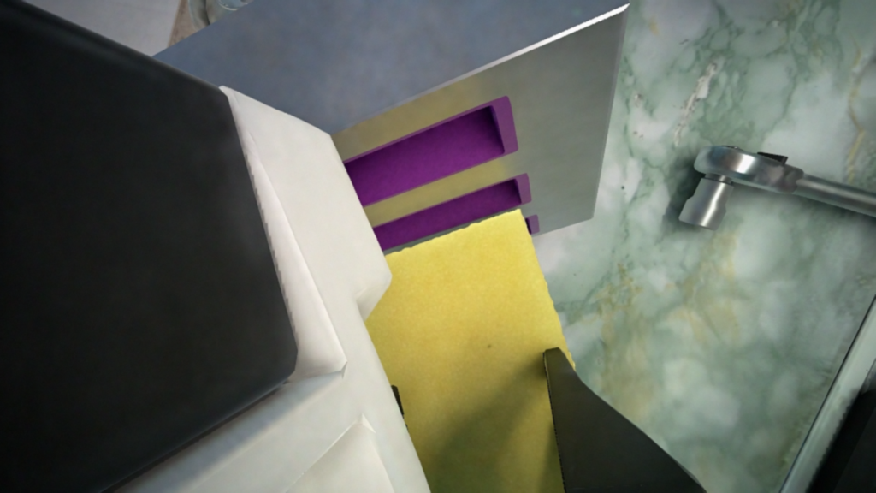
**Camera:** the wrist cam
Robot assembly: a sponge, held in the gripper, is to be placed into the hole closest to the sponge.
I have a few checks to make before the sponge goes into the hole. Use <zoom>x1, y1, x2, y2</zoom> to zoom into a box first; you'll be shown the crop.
<zoom>150, 40, 580, 470</zoom>
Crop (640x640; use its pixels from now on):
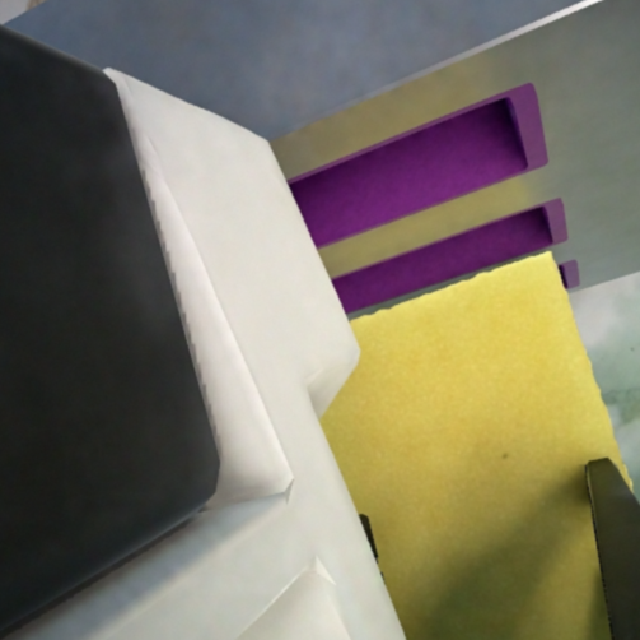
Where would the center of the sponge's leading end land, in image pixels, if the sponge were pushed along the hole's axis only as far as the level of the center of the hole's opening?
(420, 285)
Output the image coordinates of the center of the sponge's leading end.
(423, 299)
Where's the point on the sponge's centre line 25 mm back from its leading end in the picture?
(452, 394)
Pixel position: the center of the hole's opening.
(408, 273)
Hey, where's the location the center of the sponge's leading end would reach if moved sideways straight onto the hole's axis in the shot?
(412, 288)
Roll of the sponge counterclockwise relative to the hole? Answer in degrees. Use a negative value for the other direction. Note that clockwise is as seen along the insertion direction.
1
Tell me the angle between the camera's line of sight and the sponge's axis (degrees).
82
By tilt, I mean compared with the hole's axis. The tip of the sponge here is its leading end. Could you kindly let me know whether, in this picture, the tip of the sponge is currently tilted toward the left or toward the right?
The tip is tilted toward the left.
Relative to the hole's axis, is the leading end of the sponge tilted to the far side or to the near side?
near side
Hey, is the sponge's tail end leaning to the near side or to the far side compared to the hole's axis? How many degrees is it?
11 degrees to the far side
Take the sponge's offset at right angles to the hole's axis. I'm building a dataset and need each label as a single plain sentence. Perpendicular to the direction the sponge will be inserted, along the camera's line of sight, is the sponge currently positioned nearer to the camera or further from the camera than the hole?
It is positioned further from the camera.
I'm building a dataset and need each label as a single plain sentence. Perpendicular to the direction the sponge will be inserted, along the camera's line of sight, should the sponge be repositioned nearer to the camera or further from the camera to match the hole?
It should be repositioned nearer to the camera.
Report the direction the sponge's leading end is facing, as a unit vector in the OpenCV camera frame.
[-0.29, -0.95, 0.13]
